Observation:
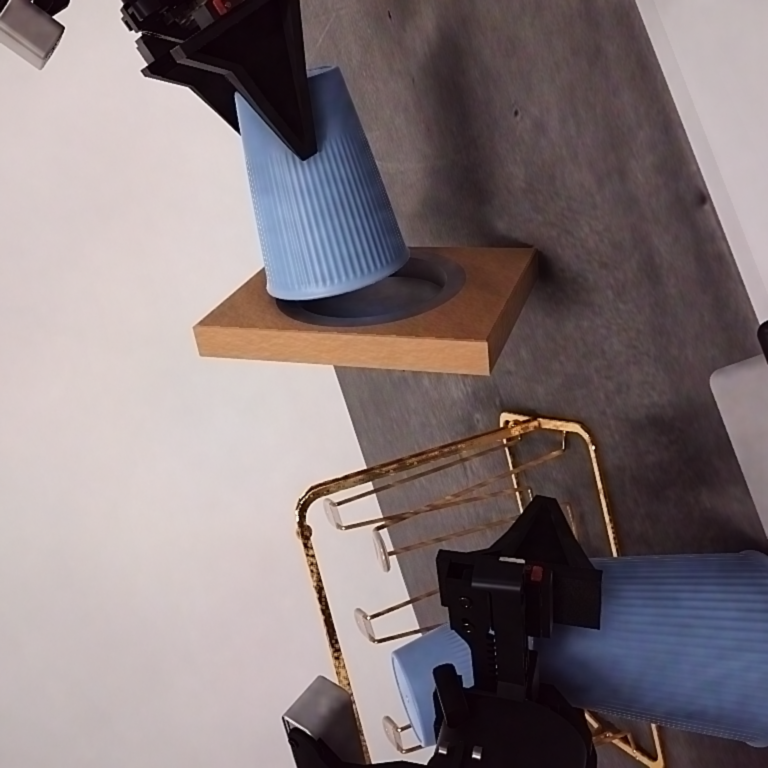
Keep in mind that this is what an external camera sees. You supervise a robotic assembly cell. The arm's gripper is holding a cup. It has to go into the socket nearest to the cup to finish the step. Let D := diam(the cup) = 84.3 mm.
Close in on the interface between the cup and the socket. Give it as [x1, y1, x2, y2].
[170, 70, 490, 390]
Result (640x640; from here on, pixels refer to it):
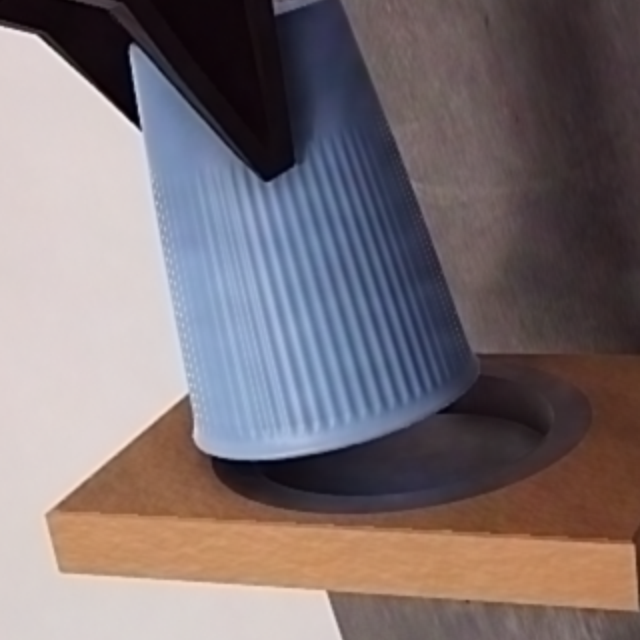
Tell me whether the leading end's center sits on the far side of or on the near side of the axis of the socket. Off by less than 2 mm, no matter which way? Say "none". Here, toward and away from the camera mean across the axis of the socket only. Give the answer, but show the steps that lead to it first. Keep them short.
Leading end at (336, 401), socket at (400, 429)
Gap along the axis ≈ 8.1 mm
Pushed straight in, it lands at (341, 427)
Its miss has a component of 10.5 px to the far side
Scale that way ≈ 1.32 px/mm
Offset = 10.5 / 1.32 = 8.0 mm
Answer: Far side
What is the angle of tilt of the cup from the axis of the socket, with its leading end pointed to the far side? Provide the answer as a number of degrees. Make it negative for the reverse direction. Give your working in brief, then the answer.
Leading end at (336, 401)
50 mm back along its center line: (291, 231)
If it were straight, that would be at (310, 230)
The difference has a component of 3.0 px to the far side
At about 1.0 px/mm, that's 3.0 / 1.0 = 3.0 mm
Its back end leans asin(3.0 / 50) = 3° that way, so its leading end points to the near side
Answer: -3
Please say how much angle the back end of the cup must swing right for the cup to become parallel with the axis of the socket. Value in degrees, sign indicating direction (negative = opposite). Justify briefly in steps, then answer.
Leading end at (336, 401)
50 mm back along its center line: (291, 231)
If it were straight, that would be at (310, 230)
The difference has a component of 19.1 px left
At about 3.67 px/mm, that's 19.1 / 3.67 = 5.2 mm
Its back end leans asin(5.2 / 50) = 6° that way, so its leading end points right
Answer: 6
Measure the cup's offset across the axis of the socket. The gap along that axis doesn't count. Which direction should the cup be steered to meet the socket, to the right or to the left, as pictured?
It should be steered to the right.
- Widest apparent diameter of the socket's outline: 306 px
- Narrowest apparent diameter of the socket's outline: 116 px
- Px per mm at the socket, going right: 3.5
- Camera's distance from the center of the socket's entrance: 48.9 cm
